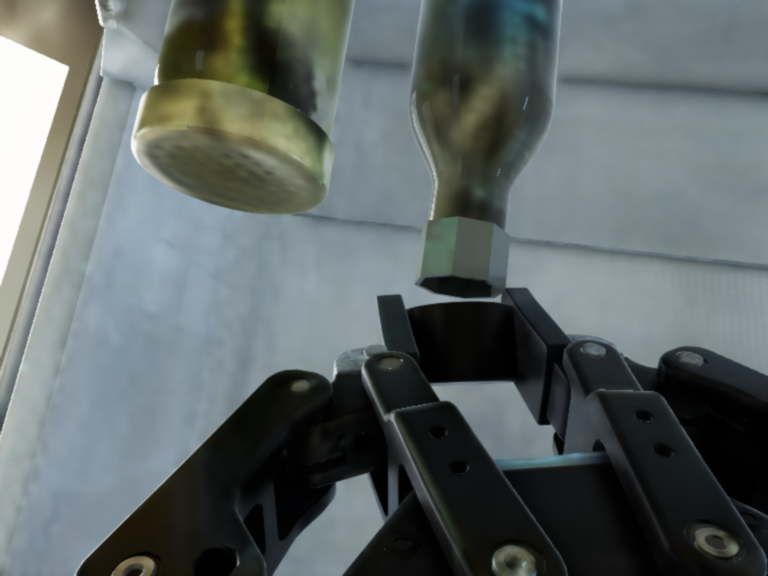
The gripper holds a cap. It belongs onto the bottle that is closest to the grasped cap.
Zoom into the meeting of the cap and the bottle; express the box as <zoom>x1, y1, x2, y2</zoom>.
<zoom>340, 220, 550, 430</zoom>
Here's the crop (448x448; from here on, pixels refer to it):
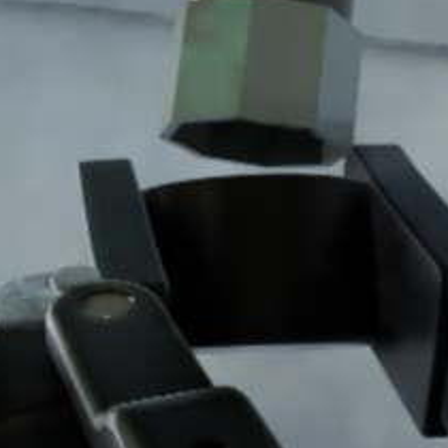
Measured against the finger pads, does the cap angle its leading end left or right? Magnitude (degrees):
1 degree right
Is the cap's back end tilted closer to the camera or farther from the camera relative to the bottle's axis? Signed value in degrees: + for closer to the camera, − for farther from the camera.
-4
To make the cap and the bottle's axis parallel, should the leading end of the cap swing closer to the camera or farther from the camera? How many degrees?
4 degrees farther
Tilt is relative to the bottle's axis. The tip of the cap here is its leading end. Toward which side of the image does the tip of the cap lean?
Left
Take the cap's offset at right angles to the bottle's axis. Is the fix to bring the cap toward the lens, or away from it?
Away from the lens, 3 mm.
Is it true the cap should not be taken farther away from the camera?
No
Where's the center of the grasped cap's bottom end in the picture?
[248, 191]
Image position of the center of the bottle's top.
[253, 145]
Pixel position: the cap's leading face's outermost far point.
[245, 207]
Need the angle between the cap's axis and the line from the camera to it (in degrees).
82
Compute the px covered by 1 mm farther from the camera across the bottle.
1.9
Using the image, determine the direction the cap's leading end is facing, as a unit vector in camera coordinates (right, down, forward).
[-0.04, -0.98, 0.18]
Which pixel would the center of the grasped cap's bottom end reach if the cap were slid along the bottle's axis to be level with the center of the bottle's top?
[254, 138]
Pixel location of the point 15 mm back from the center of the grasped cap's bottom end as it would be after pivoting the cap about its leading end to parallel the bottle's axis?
[236, 308]
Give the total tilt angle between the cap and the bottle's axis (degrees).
10
